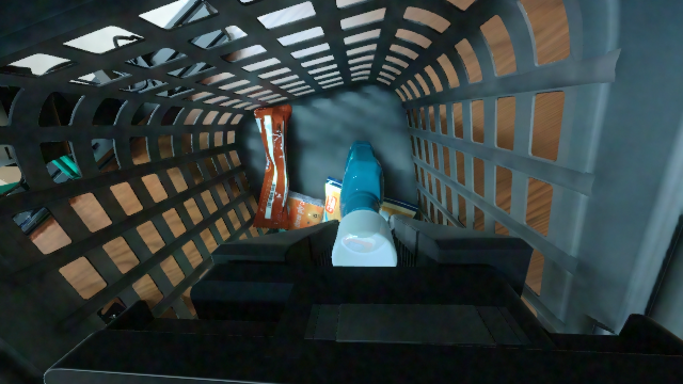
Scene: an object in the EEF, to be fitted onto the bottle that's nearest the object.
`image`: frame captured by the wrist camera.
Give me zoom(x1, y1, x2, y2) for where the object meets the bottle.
zoom(310, 150, 430, 270)
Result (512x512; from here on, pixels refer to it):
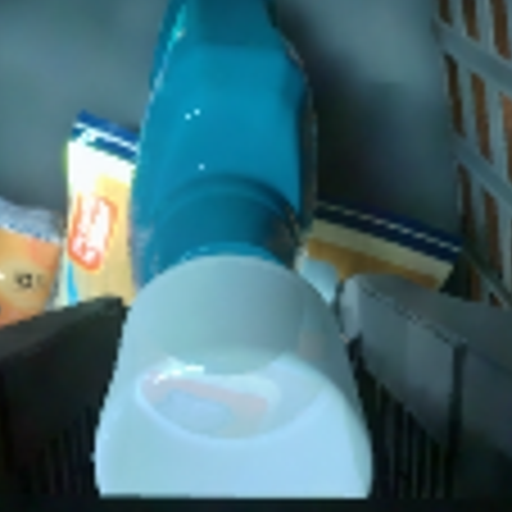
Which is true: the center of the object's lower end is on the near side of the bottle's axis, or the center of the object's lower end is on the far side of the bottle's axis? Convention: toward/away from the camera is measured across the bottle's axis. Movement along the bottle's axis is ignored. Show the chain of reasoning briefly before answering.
Leading end at (229, 354), bottle at (226, 313)
Gap along the axis ≈ 20.4 mm
Pushed straight on, it lands at (225, 286)
Its miss has a component of 27.1 px to the near side
Scale that way ≈ 5.29 px/mm
Offset = 27.1 / 5.29 = 5.1 mm
Final answer: Near side
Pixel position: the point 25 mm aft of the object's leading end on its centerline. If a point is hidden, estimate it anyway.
(231, 467)
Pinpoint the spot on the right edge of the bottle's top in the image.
(304, 310)
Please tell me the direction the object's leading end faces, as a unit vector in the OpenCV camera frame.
[0.08, -0.37, 0.93]
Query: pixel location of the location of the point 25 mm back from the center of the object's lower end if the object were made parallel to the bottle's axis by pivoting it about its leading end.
(235, 468)
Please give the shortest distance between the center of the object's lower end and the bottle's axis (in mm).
5.1 mm
